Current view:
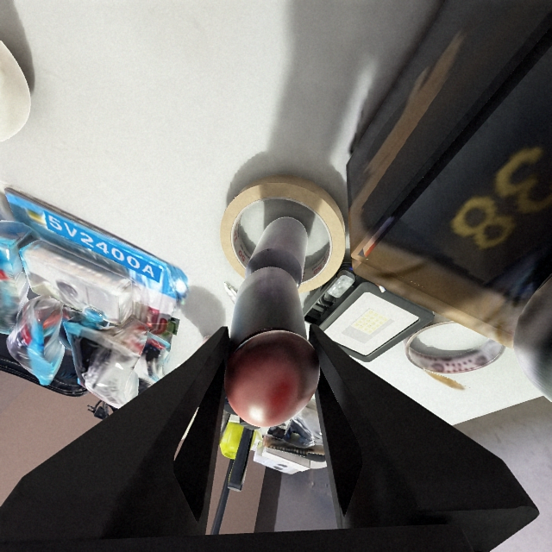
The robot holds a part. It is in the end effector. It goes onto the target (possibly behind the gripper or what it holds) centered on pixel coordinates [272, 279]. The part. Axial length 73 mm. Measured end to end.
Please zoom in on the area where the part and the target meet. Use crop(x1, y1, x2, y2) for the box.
crop(100, 200, 420, 520)
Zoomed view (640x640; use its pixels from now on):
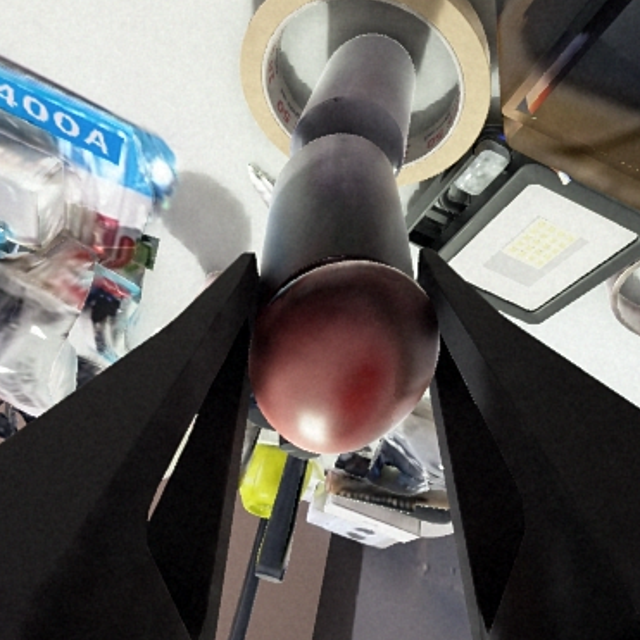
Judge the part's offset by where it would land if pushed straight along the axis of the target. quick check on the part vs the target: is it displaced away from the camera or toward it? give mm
away from the camera, 5 mm
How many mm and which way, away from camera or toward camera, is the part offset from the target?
5 mm away from the camera.
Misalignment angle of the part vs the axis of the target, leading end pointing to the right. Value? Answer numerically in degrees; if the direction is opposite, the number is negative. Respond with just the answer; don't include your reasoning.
-9
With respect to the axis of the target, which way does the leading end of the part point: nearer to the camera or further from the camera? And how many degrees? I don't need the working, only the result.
20° further
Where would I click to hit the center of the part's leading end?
(333, 205)
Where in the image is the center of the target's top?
(344, 158)
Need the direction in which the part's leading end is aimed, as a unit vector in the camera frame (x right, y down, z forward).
[-0.05, -0.37, 0.93]
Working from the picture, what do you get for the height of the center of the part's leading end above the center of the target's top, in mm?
17
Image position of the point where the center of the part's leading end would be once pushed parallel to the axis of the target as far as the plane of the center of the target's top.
(344, 170)
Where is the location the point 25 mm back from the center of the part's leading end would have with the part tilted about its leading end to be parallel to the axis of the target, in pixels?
(313, 267)
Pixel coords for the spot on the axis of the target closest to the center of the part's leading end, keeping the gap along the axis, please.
(333, 192)
